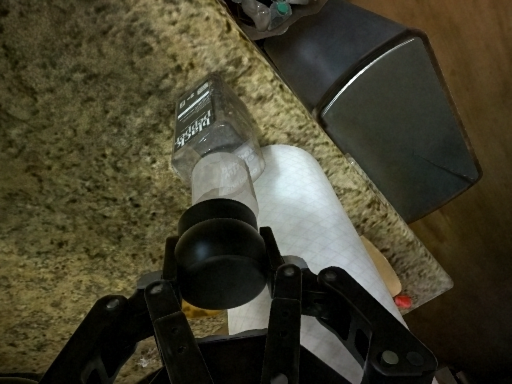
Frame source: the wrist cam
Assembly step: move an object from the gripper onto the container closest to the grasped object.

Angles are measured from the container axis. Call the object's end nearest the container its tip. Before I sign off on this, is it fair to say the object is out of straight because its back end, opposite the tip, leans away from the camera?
Yes
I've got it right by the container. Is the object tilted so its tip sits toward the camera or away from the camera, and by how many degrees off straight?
Tip toward the camera, 5°
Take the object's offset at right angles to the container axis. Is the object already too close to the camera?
No
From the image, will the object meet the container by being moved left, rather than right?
No
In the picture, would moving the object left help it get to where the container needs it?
No
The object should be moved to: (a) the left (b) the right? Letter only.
b
